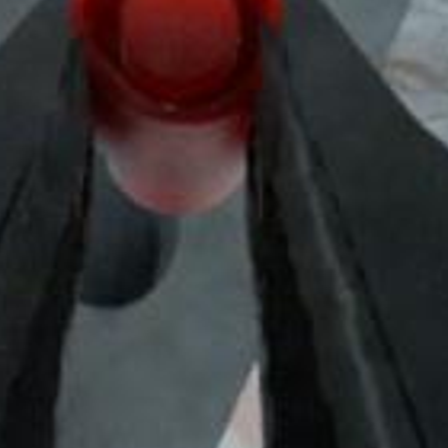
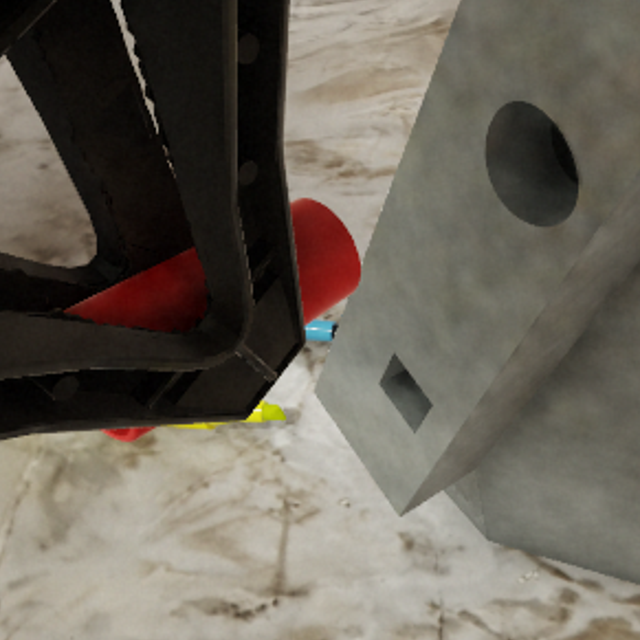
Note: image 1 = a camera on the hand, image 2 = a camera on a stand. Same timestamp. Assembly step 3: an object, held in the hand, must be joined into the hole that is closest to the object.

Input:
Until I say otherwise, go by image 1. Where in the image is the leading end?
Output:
[177, 143]
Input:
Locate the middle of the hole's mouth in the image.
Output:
[103, 227]
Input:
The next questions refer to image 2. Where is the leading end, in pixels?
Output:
[322, 248]
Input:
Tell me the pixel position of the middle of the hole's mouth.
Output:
[528, 166]
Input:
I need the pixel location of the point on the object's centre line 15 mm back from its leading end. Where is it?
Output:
[240, 295]
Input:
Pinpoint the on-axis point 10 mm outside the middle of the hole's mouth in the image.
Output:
[483, 185]
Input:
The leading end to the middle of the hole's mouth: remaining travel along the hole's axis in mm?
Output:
38.2 mm
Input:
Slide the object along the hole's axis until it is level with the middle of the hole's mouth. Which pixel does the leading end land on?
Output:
[514, 168]
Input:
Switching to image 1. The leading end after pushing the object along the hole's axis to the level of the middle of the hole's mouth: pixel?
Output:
[127, 217]
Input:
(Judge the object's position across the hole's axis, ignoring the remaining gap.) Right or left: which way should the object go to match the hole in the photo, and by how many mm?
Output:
Left, 3.2 mm
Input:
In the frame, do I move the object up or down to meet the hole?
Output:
down
